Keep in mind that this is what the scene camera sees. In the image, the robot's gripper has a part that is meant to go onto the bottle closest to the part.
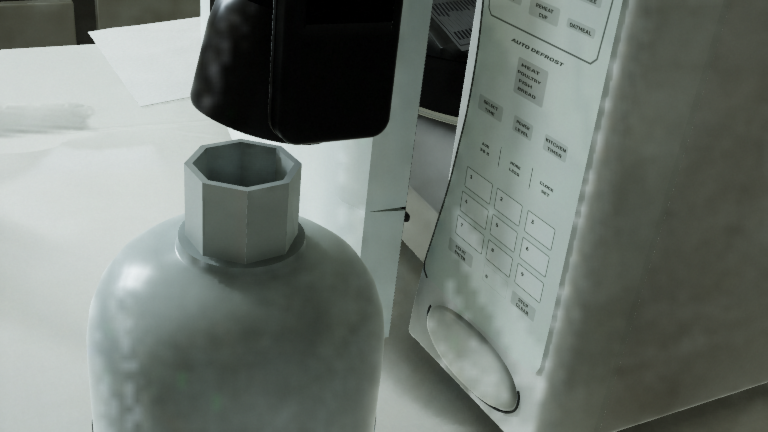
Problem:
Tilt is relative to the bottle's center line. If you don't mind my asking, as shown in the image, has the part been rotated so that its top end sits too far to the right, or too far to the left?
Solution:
Its top end sits 13° too far to the right.
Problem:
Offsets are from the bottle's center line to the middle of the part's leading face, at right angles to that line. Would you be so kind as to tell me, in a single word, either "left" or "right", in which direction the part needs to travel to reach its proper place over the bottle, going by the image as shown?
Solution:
left
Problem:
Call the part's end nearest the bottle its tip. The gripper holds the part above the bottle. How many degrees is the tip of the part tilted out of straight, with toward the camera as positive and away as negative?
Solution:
+8°
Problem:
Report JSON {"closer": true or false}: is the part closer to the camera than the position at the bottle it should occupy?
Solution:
{"closer": false}
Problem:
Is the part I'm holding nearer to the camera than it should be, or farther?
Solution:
It's farther than it should be.
